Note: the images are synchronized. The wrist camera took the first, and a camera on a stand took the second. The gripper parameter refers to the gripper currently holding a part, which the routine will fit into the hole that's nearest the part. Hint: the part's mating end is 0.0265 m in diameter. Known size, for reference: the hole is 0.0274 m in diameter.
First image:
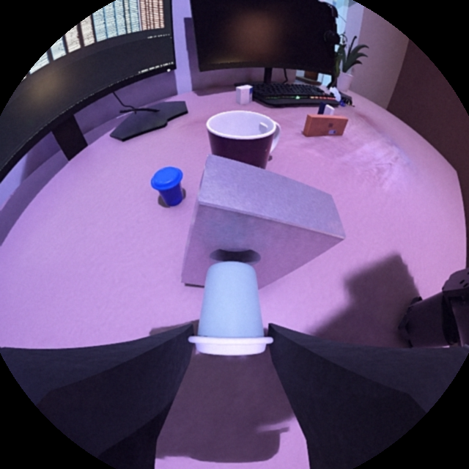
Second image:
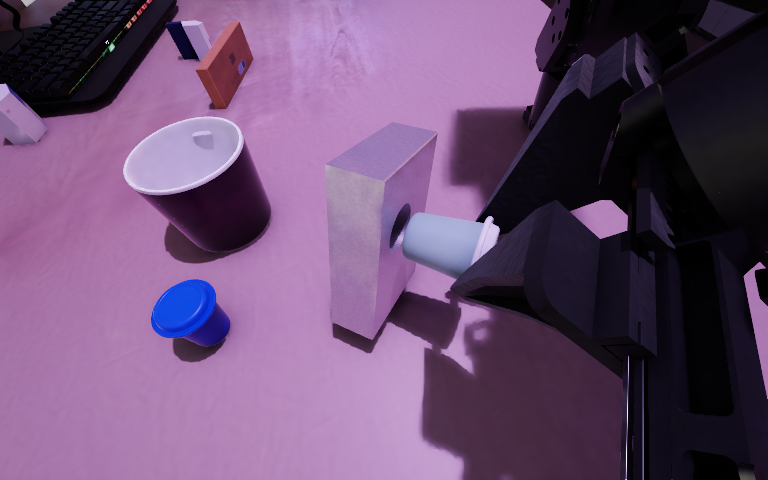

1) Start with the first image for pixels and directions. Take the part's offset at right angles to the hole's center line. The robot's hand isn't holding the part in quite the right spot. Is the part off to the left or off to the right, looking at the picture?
It's off to the left.

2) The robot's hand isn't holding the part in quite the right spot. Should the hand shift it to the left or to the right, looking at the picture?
It should shift it to the right.

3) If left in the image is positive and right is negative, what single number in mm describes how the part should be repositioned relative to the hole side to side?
-1.7 mm

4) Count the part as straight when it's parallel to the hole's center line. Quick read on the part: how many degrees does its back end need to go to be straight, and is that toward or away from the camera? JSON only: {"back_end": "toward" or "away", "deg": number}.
{"back_end": "away", "deg": 2}

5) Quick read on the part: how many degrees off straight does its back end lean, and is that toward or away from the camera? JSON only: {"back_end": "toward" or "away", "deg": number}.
{"back_end": "toward", "deg": 2}
